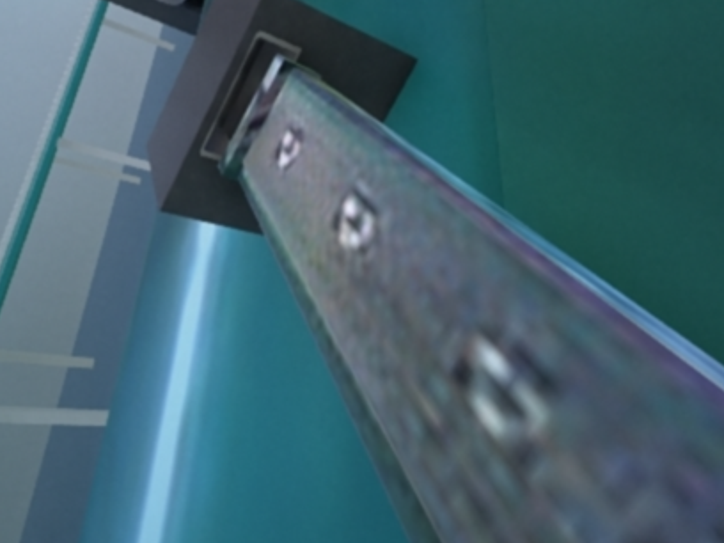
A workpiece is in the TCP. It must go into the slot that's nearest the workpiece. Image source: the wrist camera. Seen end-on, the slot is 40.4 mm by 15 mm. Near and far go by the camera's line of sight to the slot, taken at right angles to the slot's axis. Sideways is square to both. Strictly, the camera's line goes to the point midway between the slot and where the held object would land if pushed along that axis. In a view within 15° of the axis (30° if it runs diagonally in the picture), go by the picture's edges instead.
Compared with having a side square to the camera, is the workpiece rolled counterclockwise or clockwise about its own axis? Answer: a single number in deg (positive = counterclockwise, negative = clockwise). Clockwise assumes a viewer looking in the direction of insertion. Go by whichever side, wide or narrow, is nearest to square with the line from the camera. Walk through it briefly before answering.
Across its leading end, its midline runs from (235, 172) to (295, 62)
Square to the camera, that would run from (214, 158) to (315, 79)
So it's rolled about 26° counterclockwise
Answer: +26
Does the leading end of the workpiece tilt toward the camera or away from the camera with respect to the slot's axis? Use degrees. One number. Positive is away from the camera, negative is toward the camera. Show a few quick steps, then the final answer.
If it were straight, the workpiece would be seen about 33° from end-on
It's seen about 31° from end-on
Its back end leans 33 - 31 = 2° toward the camera, so its leading end points away from the camera
Answer: +2
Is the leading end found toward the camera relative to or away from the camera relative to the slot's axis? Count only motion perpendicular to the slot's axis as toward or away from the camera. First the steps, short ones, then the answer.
Leading end at (264, 118), slot at (249, 101)
Gap along the axis ≈ 5.9 mm
Pushed straight in, it lands at (258, 110)
Its miss has a component of 12.0 px away from the camera
Scale that way ≈ 2.71 px/mm
Offset = 12.0 / 2.71 = 4.4 mm
Answer: Away
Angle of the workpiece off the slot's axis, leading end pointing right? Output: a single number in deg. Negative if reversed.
+1
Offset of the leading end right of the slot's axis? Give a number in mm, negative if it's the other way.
+0.2
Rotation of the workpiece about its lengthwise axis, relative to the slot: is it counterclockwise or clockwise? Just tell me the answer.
Clockwise
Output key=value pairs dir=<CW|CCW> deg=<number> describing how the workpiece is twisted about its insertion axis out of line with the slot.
dir=CW deg=2
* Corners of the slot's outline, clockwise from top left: (257, 36), (297, 53), (242, 162), (202, 150)
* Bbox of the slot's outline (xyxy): [202, 36, 297, 162]
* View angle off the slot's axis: 30°
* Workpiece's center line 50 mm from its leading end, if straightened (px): (357, 228)
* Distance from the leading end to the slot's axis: 4.4 mm
